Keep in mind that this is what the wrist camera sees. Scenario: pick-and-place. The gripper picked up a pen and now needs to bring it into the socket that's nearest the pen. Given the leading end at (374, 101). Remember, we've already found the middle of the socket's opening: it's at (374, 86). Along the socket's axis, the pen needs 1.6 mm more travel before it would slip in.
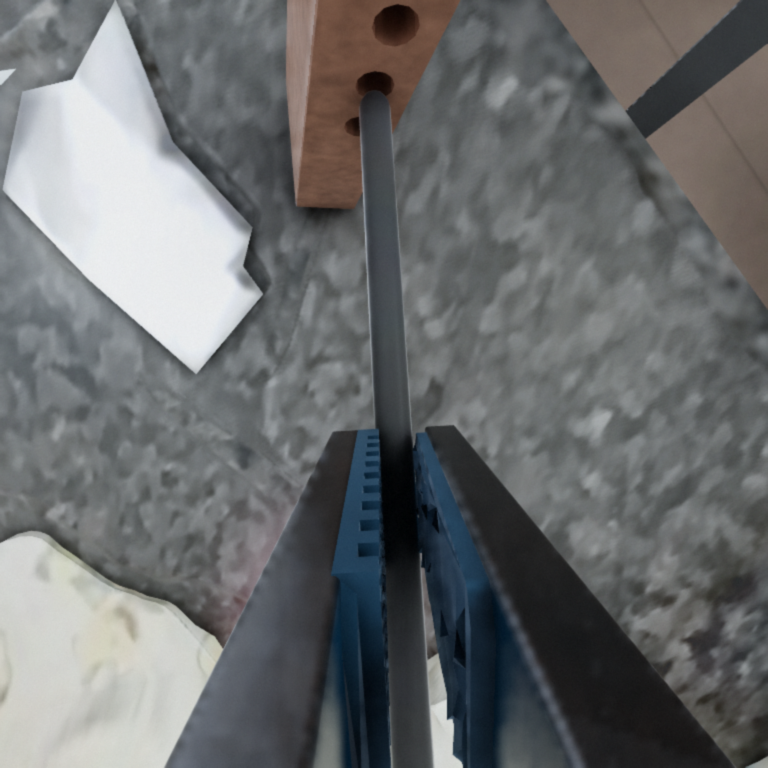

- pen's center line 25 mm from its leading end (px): (379, 194)
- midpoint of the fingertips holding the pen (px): (396, 486)
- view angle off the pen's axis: 42°
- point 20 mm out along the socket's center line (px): (380, 176)
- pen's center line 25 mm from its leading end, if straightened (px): (380, 209)
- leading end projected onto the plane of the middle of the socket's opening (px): (373, 94)

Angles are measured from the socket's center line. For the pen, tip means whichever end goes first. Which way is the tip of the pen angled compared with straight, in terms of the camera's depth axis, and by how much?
Away from the camera, 16°

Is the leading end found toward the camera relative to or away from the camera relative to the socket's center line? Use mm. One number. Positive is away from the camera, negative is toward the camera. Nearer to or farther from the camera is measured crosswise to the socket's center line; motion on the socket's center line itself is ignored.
2.9

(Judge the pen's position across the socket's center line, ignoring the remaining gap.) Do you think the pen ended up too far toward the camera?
No
